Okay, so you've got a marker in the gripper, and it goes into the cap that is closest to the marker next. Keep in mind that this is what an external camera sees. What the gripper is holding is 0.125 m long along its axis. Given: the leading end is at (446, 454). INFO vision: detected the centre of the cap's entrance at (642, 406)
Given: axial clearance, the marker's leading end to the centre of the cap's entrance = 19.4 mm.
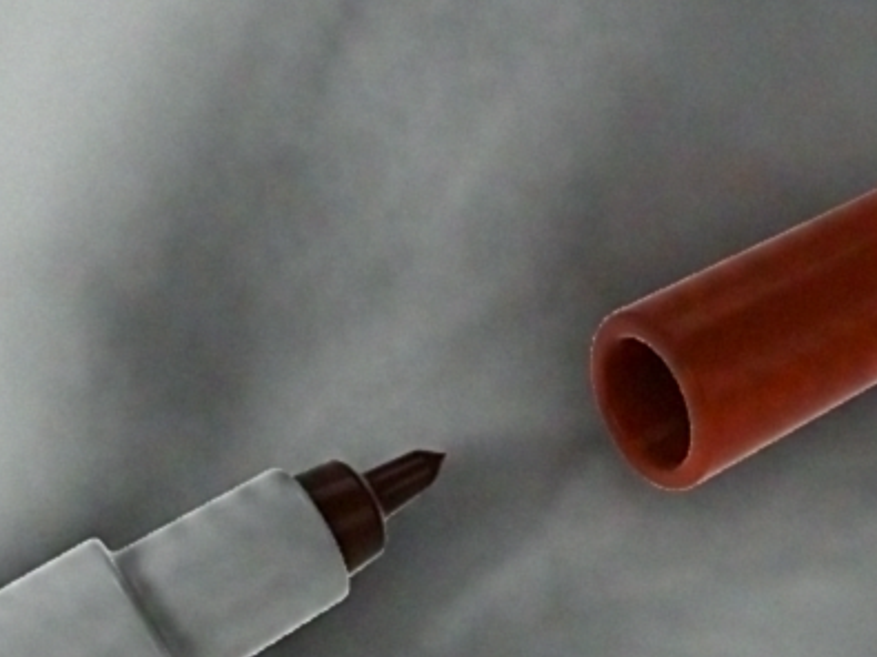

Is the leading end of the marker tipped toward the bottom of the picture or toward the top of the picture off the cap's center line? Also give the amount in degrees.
3 degrees up

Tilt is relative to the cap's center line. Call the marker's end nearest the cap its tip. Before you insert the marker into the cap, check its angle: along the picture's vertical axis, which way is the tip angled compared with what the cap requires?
Up

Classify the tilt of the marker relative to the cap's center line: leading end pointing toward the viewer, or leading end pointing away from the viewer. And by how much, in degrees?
6 degrees away
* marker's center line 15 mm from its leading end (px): (279, 550)

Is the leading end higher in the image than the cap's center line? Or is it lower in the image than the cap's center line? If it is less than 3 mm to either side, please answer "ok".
higher

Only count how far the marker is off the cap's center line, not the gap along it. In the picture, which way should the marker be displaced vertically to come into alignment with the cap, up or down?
Down
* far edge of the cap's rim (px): (612, 420)

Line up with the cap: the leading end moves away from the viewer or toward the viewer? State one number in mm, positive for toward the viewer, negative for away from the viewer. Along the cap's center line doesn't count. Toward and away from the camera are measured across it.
-7.8

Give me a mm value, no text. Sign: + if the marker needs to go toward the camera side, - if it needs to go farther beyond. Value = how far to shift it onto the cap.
-7.8
